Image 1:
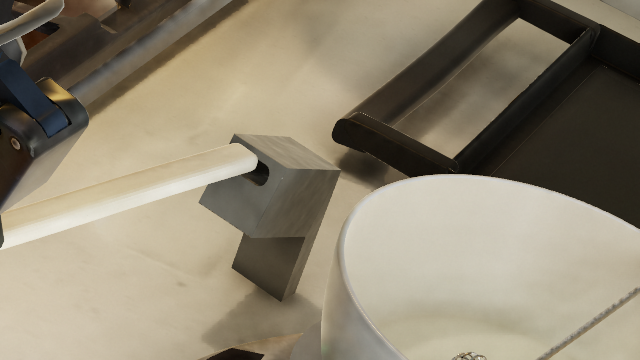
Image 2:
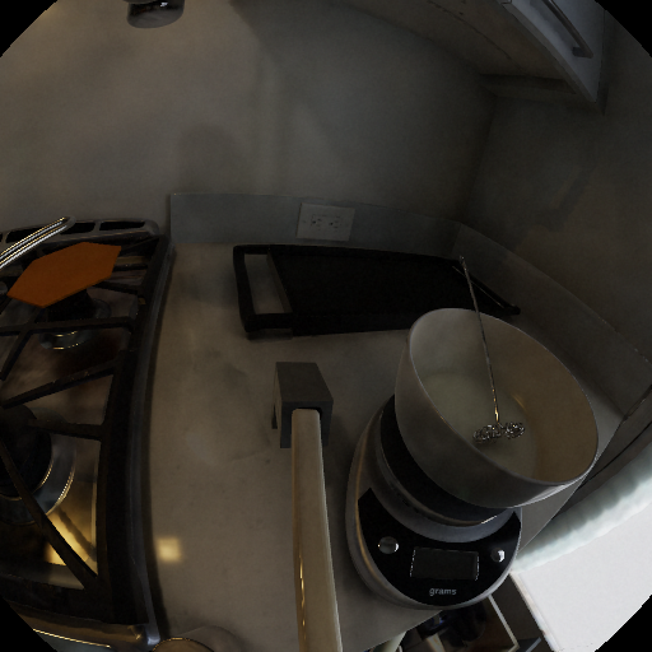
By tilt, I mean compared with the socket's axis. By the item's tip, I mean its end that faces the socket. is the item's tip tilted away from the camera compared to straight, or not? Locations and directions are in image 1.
no

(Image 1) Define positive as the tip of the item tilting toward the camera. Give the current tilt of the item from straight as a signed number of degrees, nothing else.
14

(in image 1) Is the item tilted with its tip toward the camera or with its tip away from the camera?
It's tilted 14° with its tip toward the camera.

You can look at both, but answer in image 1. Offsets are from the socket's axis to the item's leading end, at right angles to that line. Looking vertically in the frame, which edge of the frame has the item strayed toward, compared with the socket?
The top edge

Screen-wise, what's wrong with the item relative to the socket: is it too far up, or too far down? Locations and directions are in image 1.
It's too far up on the screen.

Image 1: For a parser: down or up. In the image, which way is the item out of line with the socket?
up

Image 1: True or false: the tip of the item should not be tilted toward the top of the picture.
True

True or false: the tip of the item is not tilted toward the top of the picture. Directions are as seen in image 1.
False

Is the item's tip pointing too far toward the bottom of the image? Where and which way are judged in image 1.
No
